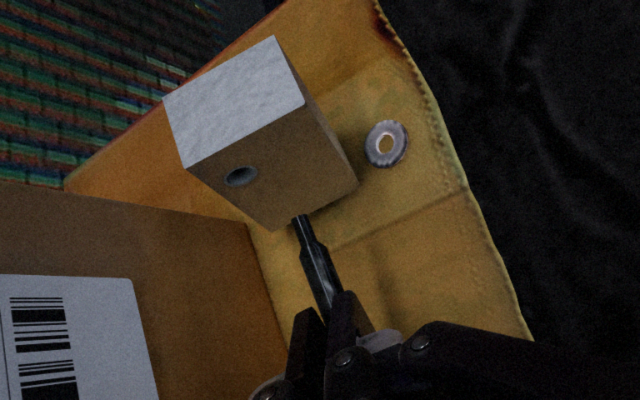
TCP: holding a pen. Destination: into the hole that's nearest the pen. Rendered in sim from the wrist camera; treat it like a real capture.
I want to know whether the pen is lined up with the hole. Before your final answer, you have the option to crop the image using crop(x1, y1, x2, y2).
crop(160, 80, 390, 310)
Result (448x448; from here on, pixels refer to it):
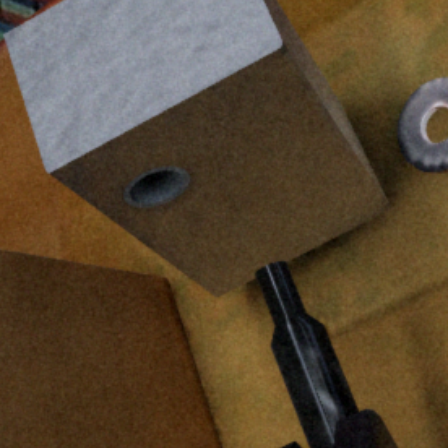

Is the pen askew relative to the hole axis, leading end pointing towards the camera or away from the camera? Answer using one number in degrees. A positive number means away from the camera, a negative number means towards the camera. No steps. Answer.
-9

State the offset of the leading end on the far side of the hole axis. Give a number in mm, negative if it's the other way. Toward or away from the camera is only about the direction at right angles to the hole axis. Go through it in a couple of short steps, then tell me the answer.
Leading end at (270, 268), hole at (157, 187)
Gap along the axis ≈ 28.1 mm
Pushed straight in, it lands at (219, 143)
Its miss has a component of 19.3 px towards the camera
Scale that way ≈ 2.8 px/mm
Offset = 19.3 / 2.8 = 6.9 mm
Answer: -6.9

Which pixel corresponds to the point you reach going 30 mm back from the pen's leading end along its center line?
(333, 428)

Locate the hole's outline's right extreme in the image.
(183, 177)

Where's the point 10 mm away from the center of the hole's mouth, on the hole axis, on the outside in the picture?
(172, 230)

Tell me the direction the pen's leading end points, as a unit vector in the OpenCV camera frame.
[-0.36, -0.88, 0.30]

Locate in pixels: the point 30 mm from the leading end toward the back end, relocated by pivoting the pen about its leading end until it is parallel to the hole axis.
(333, 422)

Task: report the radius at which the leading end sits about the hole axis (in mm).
15.7 mm

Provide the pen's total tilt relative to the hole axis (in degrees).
9°
